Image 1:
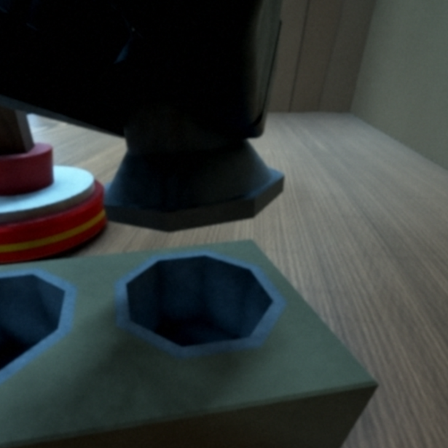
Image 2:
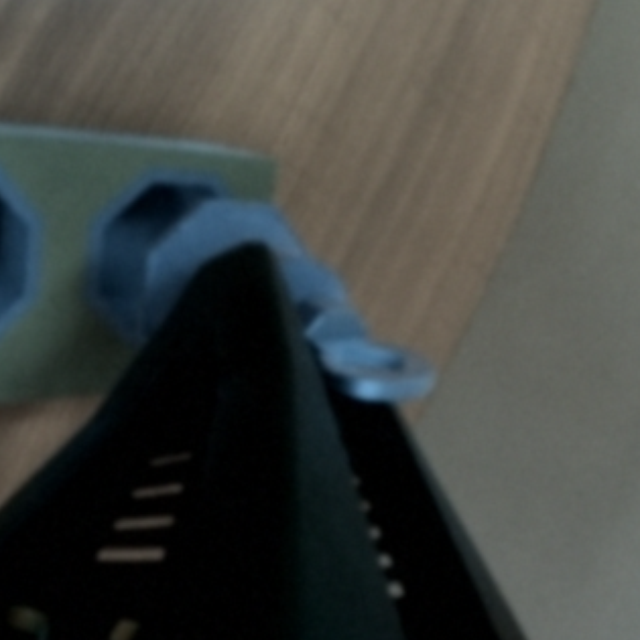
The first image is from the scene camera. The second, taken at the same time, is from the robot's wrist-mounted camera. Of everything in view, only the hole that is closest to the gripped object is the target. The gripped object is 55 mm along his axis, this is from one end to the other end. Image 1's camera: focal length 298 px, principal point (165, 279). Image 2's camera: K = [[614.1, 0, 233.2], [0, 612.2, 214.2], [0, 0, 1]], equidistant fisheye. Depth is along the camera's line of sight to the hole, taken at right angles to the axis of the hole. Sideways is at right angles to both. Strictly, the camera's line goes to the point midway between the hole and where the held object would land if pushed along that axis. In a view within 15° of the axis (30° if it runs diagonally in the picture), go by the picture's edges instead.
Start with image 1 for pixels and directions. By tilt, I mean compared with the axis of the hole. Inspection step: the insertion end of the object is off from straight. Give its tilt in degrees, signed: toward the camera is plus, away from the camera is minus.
2°
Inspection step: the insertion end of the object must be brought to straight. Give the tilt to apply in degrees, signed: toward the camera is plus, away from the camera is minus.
-2°
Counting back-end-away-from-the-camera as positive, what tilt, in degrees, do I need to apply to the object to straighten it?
-2 degrees
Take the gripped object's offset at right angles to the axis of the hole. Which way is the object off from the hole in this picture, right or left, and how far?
Left, 2.3 mm
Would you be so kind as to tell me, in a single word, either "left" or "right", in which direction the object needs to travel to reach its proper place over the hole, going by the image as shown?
right
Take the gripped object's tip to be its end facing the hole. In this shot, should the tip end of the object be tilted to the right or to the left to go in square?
It should be tilted to the left.
